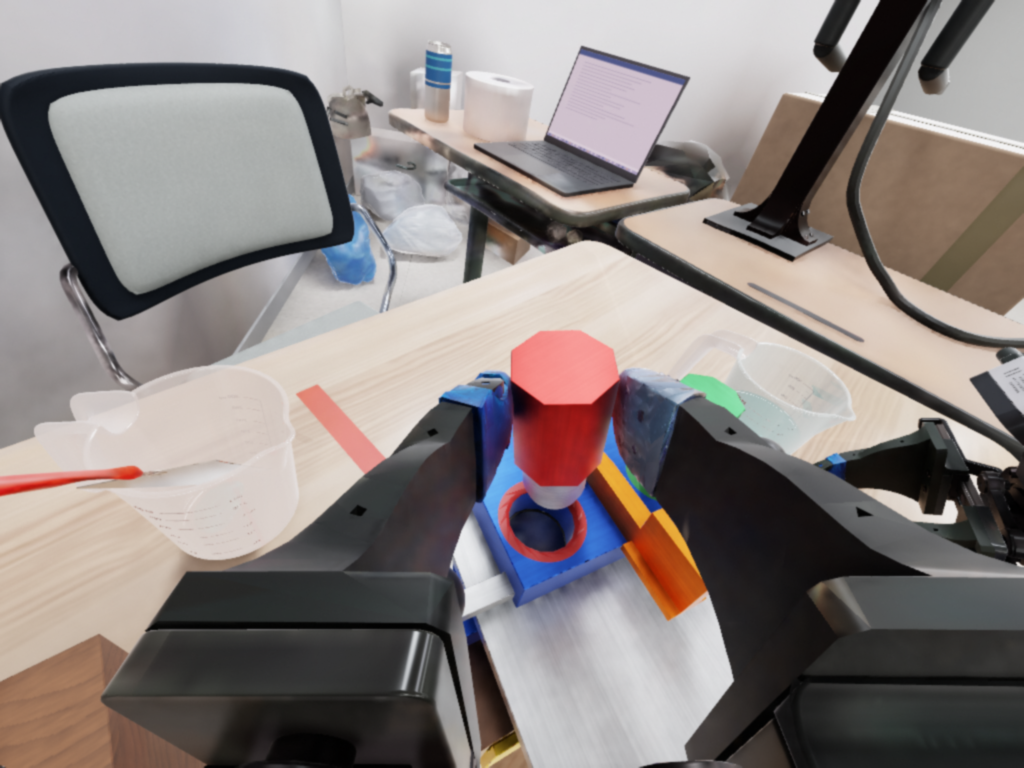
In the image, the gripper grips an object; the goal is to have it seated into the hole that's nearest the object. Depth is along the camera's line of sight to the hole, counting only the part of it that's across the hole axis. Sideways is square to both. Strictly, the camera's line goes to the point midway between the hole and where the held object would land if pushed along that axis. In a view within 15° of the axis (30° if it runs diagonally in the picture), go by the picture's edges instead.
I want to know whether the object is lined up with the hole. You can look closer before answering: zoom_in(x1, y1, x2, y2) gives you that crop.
zoom_in(420, 230, 750, 560)
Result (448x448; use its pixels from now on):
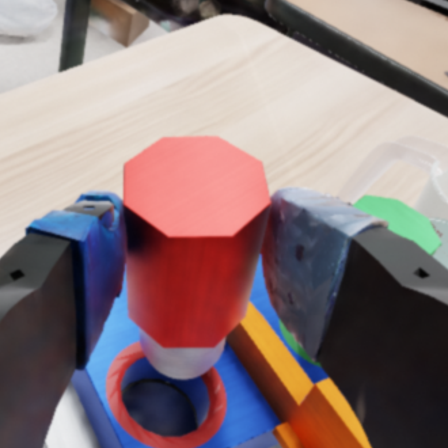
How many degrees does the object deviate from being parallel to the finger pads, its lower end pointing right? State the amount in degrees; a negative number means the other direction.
0.5
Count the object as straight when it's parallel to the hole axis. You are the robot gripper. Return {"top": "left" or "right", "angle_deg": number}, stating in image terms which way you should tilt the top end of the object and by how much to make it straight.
{"top": "right", "angle_deg": 8.2}
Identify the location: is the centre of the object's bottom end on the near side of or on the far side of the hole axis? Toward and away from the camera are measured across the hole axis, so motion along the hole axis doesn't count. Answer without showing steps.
far side
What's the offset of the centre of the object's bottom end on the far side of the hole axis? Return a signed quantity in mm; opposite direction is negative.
11.4
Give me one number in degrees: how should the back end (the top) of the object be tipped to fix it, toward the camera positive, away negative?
-8.4°
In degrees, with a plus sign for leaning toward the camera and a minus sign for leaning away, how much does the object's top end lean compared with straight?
+8.4°
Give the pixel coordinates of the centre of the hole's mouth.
x=166, y=390
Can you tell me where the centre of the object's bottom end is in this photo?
x=181, y=345
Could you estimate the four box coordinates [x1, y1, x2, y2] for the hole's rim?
[119, 349, 213, 437]
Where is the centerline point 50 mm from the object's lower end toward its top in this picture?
x=191, y=227
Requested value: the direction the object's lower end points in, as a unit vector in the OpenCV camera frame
[0.03, 0.68, 0.74]
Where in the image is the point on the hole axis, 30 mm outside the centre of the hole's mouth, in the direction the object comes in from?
x=193, y=324
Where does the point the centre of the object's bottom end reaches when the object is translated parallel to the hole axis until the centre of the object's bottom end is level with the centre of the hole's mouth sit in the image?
x=176, y=356
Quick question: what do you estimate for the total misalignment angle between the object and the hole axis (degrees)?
11.7°
